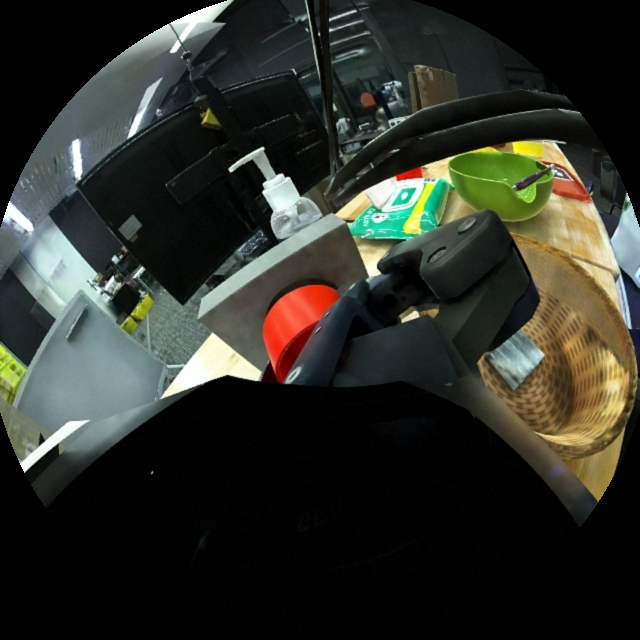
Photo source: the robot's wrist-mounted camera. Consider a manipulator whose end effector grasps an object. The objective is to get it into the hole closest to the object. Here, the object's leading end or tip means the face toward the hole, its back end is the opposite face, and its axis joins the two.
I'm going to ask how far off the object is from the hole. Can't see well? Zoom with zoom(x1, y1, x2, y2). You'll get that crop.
zoom(180, 230, 350, 400)
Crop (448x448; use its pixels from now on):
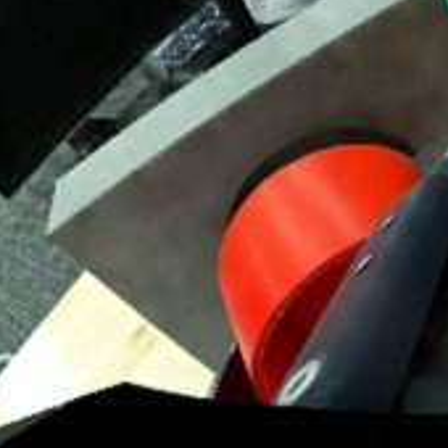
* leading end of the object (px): (331, 244)
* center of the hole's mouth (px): (335, 224)
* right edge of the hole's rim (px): (435, 181)
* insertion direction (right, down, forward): [-0.30, -0.61, 0.73]
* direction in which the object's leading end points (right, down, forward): [-0.42, -0.59, 0.69]
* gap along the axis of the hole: 17 mm
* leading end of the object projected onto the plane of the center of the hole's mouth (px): (315, 205)
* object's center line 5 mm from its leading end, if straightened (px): (337, 257)
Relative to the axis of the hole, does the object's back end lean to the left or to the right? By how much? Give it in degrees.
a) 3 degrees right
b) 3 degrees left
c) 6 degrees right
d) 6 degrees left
c
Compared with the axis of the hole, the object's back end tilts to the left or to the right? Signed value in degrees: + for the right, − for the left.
+6
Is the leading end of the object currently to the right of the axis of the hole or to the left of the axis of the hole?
left
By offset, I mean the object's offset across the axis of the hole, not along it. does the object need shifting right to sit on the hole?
yes
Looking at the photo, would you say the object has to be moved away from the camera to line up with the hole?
Yes
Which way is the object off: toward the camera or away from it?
Toward the camera, 9 mm.
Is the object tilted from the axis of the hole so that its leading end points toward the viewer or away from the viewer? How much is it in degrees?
3 degrees toward
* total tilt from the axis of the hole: 7 degrees
